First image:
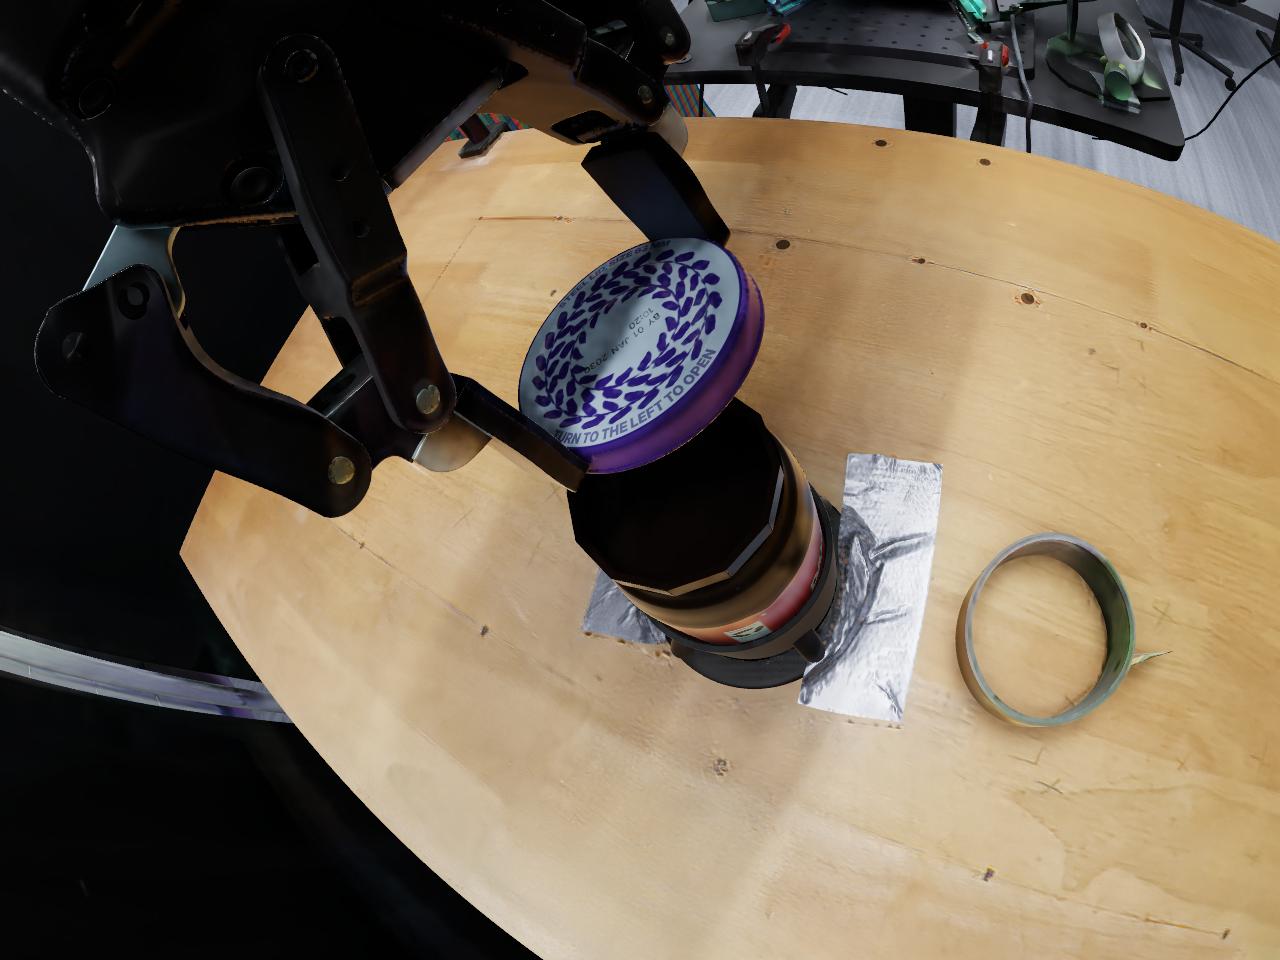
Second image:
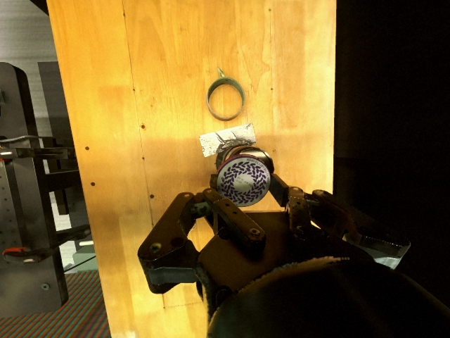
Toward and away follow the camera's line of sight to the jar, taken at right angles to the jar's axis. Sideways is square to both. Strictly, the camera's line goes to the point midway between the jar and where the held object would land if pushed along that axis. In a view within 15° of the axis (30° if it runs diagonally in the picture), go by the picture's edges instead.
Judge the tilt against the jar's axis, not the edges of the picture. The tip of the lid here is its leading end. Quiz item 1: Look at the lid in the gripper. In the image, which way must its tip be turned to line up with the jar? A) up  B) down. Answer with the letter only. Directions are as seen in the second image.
B
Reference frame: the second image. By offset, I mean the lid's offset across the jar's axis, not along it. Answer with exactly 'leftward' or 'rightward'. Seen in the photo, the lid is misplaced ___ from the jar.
leftward
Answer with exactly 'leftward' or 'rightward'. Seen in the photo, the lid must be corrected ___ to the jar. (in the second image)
rightward
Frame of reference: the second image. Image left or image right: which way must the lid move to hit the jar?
Image right
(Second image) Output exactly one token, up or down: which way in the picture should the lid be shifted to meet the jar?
up
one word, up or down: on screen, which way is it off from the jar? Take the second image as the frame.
down
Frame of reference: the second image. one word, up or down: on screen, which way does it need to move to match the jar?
up
